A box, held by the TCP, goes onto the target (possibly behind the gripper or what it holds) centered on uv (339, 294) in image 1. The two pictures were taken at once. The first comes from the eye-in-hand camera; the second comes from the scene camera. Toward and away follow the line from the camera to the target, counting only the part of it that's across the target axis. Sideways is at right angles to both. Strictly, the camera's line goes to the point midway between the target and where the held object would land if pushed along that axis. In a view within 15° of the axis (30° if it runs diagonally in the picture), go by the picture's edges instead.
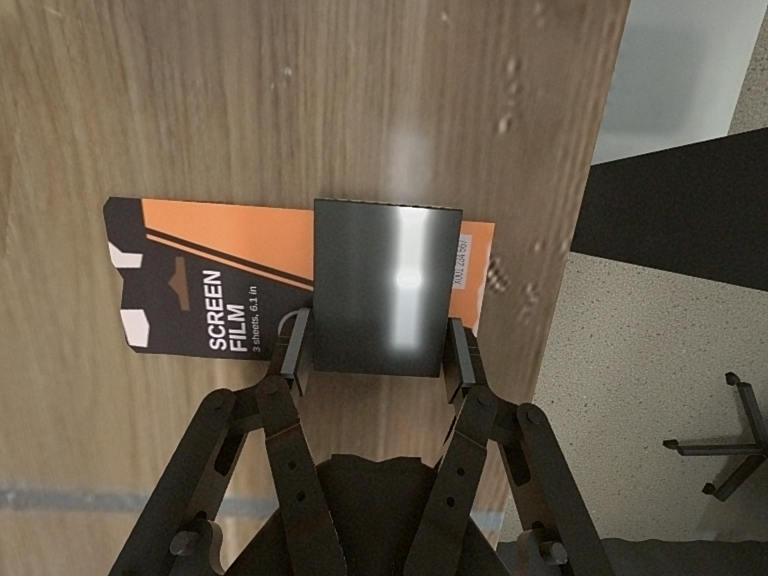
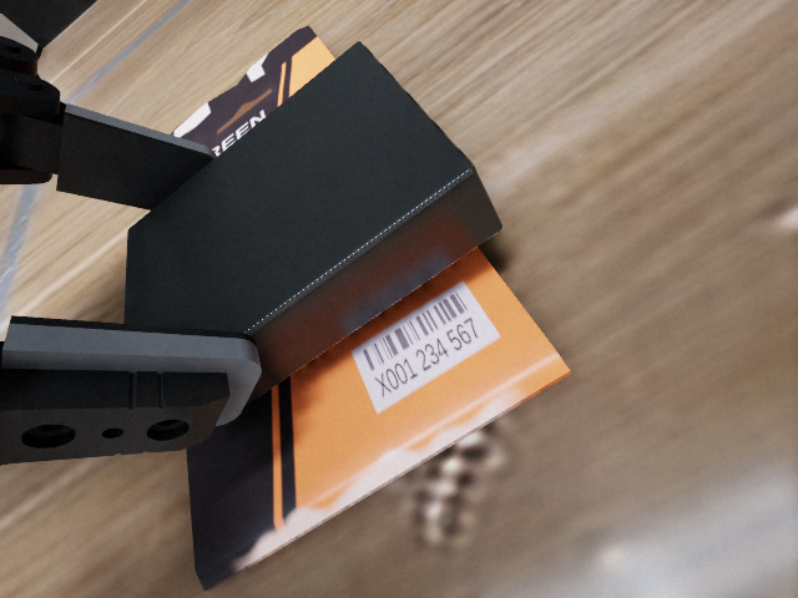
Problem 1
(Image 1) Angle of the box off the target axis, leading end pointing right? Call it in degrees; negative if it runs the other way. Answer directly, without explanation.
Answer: 0
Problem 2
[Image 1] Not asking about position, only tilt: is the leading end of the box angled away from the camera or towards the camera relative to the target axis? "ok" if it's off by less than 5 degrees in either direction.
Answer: ok
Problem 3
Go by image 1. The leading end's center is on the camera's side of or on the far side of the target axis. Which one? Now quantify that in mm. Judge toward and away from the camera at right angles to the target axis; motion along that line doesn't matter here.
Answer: camera's side, 11.4 mm
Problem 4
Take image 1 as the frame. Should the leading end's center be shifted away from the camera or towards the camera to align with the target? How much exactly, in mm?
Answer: away, 11.4 mm
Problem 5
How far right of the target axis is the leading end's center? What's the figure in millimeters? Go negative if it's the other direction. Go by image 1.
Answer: 22.7
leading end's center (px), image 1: (382, 286)
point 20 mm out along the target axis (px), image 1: (334, 305)
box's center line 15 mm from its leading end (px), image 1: (382, 294)
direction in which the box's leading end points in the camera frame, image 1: [-0.02, -0.28, 0.96]
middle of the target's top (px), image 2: (279, 227)
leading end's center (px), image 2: (304, 249)
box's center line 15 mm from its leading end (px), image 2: (265, 216)
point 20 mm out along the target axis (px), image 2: (233, 186)
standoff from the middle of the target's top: 6.8 mm
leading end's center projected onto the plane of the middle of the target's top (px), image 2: (318, 262)
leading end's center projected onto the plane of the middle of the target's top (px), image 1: (381, 283)
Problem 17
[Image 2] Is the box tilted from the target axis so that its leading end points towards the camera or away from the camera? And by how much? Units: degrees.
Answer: towards, 1 degree
